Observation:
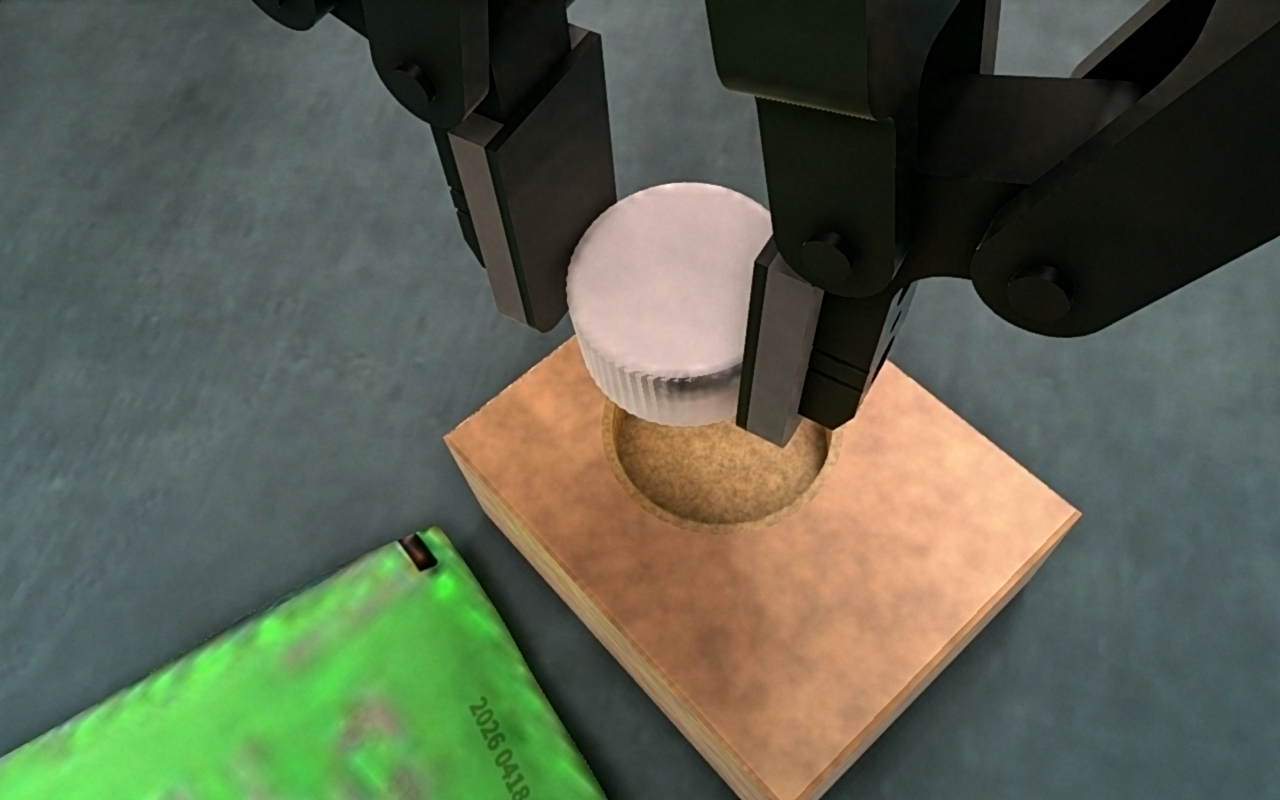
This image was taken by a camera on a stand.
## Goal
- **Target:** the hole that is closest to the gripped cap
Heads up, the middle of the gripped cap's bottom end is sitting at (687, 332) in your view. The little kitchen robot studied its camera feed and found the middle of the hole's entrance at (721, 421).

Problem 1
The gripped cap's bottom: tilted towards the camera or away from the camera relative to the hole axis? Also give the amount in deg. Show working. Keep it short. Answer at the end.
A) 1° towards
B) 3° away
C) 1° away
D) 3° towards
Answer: If it were straight, the gripped cap would be seen about 33° from end-on
It's seen about 30° from end-on
Its upper end leans 33 - 30 = 3° towards the camera, so its bottom points away from the camera
So: B
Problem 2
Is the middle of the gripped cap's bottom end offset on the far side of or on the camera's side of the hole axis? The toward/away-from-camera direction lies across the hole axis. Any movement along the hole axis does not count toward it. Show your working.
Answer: Bottom at (687, 332), hole at (721, 421)
Gap along the axis ≈ 26.7 mm
Pushed straight in, it lands at (693, 417)
Its miss has a component of 5.7 px away from the camera
Scale that way ≈ 5.15 px/mm
Offset = 5.7 / 5.15 = 1.1 mm
So: far side
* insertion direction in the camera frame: [0.08, 0.49, 0.87]
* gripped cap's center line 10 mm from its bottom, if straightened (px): (685, 293)
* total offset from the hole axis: 4.8 mm
